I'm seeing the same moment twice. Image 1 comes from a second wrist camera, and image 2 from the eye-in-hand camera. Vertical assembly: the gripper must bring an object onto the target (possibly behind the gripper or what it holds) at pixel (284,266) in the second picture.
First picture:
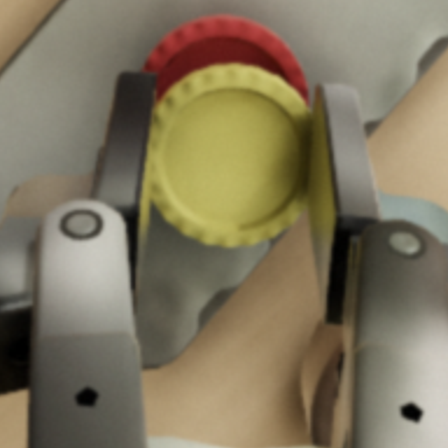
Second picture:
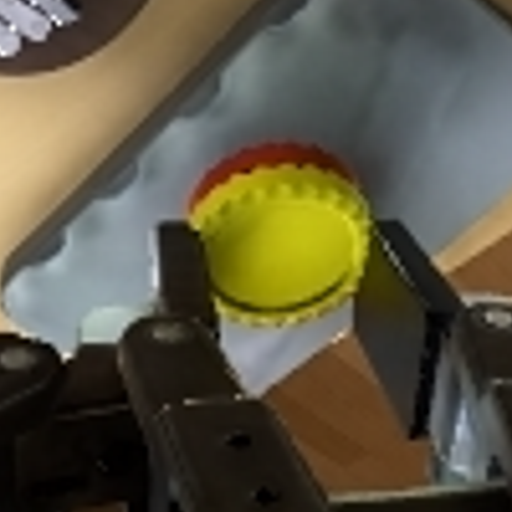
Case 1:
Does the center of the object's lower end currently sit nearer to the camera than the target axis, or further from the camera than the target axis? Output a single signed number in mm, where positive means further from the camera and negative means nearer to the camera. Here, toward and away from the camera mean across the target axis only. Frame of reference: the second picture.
-7.9

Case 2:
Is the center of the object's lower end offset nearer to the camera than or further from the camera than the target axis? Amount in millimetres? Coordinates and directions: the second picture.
7.9 mm nearer

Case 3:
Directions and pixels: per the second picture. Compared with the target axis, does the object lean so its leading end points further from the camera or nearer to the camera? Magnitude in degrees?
0 degrees
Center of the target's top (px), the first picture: (222, 107)
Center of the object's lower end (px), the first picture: (231, 149)
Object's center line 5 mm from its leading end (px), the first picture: (231, 158)
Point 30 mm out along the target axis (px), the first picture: (227, 159)
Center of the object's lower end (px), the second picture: (277, 236)
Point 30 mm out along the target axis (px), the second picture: (309, 402)
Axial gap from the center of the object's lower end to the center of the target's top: 0.3 mm
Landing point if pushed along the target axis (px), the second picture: (277, 235)
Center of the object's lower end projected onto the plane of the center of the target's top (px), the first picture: (231, 148)
